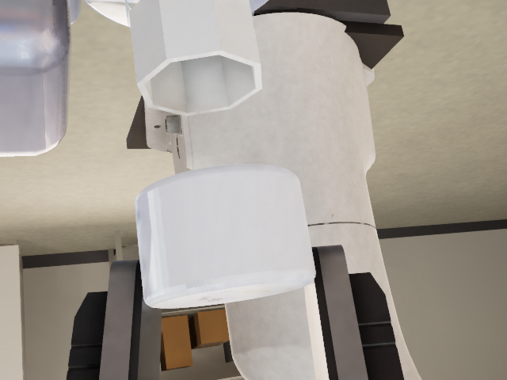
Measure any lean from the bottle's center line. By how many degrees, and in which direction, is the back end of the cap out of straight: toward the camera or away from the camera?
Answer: 2.6°, away from the camera

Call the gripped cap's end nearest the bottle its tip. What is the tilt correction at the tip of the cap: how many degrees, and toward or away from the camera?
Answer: 2.6° away from the camera
